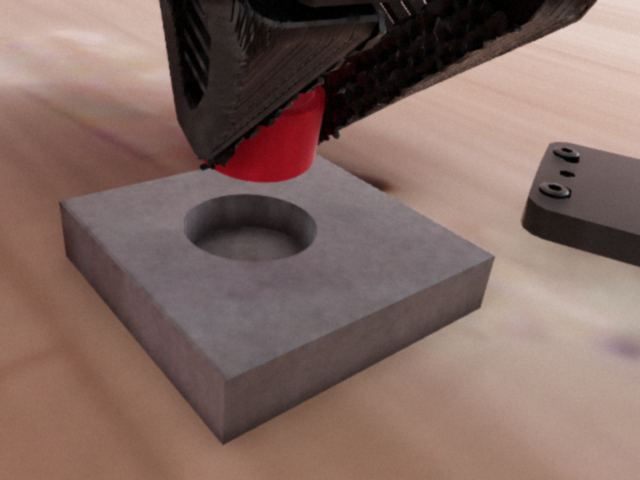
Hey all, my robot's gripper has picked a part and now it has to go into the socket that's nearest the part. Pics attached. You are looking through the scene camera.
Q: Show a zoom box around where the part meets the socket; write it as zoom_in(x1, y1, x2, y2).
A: zoom_in(160, 50, 430, 320)
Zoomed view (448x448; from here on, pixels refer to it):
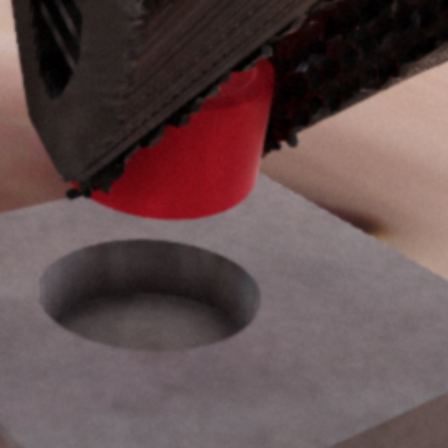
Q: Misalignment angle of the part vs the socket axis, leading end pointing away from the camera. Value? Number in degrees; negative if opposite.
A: +9
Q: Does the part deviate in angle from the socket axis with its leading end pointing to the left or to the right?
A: left
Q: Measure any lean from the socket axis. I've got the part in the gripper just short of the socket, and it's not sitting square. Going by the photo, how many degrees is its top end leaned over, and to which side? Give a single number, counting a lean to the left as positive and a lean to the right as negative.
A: -3°
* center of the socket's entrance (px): (150, 290)
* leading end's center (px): (158, 163)
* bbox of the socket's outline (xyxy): [37, 239, 261, 350]
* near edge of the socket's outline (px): (147, 350)
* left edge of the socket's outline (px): (37, 284)
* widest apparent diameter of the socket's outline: 224 px
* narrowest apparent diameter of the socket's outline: 111 px
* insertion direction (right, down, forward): [-0.10, 0.85, 0.51]
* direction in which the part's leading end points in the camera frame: [-0.17, 0.76, 0.63]
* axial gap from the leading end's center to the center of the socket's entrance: 23.1 mm
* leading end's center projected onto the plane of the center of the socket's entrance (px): (151, 288)
